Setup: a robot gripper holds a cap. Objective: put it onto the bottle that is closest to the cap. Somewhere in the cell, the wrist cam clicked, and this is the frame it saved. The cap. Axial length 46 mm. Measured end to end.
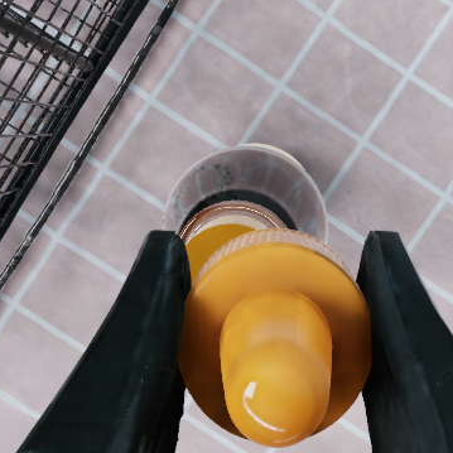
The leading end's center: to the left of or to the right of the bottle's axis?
right

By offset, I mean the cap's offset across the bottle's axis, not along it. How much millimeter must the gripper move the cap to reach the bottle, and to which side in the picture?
10.2 mm to the left

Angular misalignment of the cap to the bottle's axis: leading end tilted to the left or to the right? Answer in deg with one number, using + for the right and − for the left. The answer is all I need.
0

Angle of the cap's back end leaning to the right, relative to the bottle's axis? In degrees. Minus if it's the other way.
0

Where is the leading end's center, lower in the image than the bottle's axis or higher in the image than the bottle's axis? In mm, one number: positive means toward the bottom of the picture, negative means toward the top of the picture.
0.1

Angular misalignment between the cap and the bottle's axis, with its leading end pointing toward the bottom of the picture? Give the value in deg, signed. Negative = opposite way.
5

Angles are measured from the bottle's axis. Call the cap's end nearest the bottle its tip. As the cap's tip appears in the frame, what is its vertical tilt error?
Tip tilted down
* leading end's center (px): (274, 315)
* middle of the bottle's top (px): (230, 280)
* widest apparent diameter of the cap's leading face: 178 px
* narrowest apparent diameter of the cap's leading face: 174 px
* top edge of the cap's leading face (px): (274, 227)
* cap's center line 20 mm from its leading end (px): (275, 344)
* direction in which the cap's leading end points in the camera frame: [-0.03, 0.07, 1.00]
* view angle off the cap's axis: 12°
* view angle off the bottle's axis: 15°
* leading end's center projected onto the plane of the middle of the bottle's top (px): (275, 280)
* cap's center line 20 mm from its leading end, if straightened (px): (274, 357)
